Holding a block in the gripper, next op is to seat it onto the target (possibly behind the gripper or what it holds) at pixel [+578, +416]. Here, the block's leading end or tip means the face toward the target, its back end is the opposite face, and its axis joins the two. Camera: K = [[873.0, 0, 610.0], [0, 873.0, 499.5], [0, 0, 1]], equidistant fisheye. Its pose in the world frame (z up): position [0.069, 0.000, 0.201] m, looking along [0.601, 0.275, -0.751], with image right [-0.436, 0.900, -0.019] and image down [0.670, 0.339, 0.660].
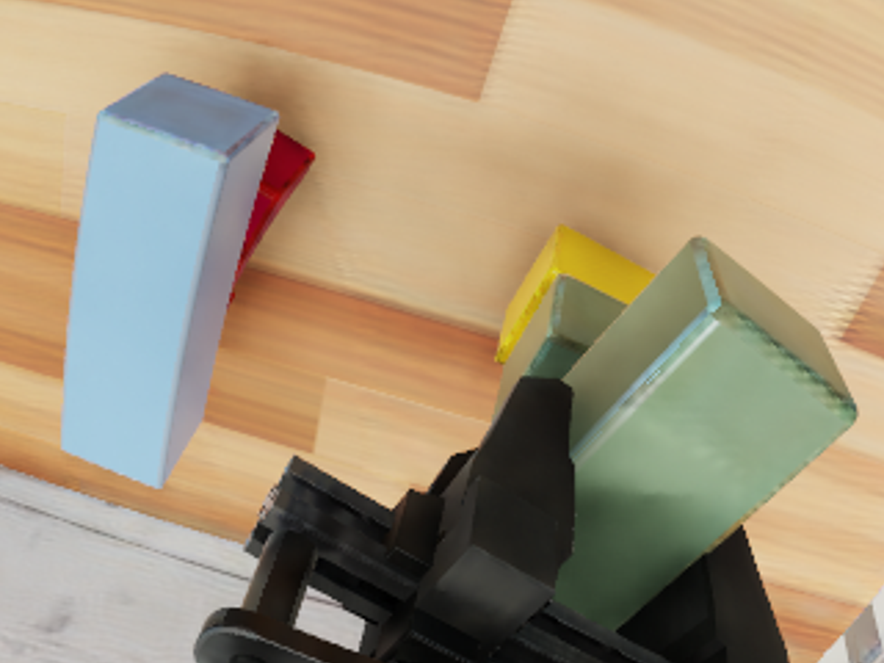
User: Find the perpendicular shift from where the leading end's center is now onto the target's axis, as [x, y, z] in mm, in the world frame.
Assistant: [7.0, -1.8, 0.0]
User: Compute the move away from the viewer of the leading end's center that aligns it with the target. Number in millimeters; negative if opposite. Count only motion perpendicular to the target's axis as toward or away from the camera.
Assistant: 5.8
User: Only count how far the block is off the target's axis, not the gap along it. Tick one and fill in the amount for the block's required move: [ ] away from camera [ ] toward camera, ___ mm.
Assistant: Away from camera, 5.8 mm
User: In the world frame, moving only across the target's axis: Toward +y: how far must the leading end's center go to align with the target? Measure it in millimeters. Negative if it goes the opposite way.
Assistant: -1.8
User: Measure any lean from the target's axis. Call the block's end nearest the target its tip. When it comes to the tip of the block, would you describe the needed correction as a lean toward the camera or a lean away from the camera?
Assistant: Toward
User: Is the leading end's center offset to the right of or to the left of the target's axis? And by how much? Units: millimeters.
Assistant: 4.3 mm right
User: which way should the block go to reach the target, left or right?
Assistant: left
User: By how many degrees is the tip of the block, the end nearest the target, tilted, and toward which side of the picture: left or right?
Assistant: 3° to the left
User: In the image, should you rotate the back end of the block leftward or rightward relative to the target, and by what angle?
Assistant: Leftward, 3°
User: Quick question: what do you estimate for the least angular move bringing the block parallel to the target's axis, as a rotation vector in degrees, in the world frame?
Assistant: [2, 5, 0]
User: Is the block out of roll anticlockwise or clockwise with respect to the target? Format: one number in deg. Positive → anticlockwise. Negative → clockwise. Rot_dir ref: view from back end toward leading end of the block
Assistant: -14
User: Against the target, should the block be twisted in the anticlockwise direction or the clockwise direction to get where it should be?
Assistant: anticlockwise
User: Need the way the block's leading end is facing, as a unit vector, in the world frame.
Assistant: [0.08, -0.03, -1.00]
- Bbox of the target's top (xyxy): [486, 333, 677, 490]
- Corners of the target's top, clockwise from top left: (541, 333), (677, 390), (612, 490), (486, 442)
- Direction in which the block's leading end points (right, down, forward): [-0.04, -0.61, 0.79]
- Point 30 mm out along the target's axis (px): (571, 515)
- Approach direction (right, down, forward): [0.02, -0.66, 0.75]
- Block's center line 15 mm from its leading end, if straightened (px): (596, 503)
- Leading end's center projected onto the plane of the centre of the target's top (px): (601, 395)
